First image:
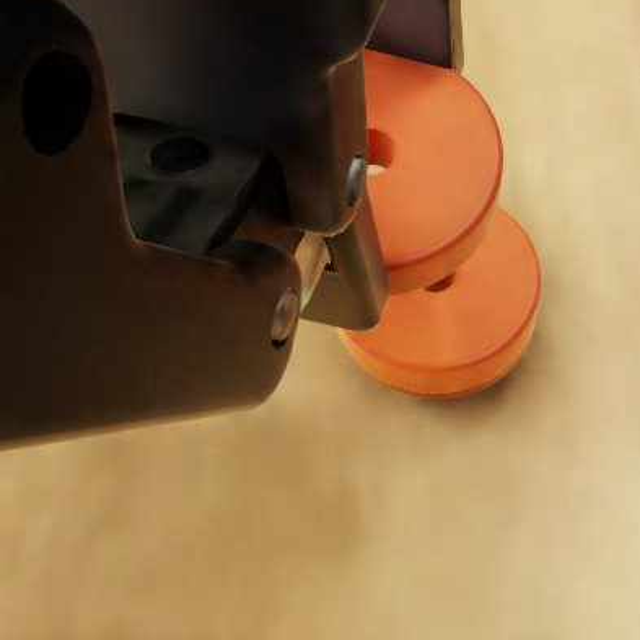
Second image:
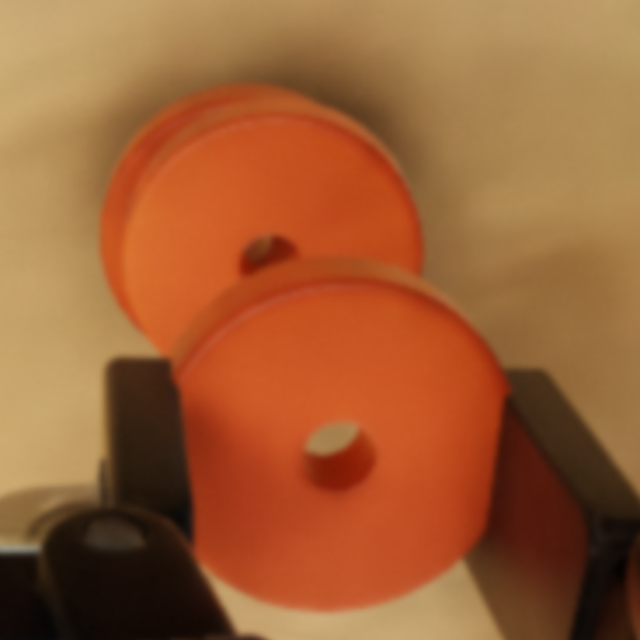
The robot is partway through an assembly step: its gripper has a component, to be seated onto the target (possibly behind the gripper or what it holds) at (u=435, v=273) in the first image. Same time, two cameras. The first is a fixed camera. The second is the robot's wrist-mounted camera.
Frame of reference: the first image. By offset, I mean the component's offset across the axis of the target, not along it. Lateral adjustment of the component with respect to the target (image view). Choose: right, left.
Right

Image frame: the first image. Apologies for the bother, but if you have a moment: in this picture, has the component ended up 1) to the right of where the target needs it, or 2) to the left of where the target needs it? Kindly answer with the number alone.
2

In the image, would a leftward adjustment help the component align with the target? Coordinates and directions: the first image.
No

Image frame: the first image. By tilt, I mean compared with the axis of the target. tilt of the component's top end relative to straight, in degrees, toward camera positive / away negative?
+6°

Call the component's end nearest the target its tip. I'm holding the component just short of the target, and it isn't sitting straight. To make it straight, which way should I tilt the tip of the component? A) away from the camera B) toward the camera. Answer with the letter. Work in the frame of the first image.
B

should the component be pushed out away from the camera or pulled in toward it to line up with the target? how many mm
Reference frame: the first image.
pushed out away from the camera, 2.3 mm
